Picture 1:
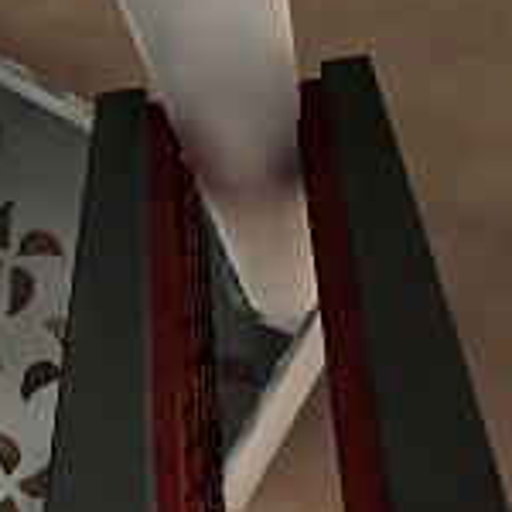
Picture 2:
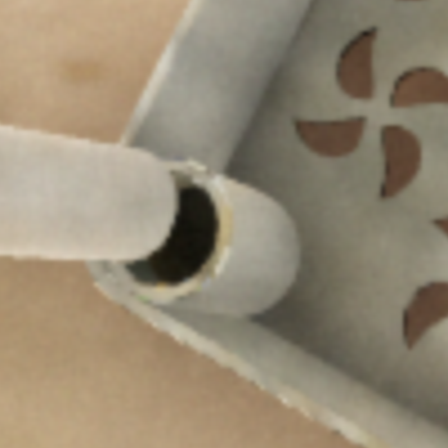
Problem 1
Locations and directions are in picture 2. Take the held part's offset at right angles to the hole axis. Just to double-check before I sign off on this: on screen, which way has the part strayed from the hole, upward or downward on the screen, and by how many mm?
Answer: Upward, 1 mm
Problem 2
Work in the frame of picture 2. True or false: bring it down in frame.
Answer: True
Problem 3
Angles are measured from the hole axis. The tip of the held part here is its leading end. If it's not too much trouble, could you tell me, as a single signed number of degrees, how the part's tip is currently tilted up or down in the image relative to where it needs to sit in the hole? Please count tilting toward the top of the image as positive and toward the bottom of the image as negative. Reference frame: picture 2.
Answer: +7°
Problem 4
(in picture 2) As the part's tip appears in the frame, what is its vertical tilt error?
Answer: Tip tilted up
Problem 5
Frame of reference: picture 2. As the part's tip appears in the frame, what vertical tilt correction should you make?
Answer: Tip tilted down
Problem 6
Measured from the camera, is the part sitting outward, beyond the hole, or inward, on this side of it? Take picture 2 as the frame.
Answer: Outward
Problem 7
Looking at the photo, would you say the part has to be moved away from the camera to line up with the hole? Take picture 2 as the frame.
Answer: No
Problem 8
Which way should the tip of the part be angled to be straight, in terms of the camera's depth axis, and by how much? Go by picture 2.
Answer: Away from the camera, 7°
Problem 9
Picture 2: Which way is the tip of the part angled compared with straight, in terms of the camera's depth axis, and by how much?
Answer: Toward the camera, 7°
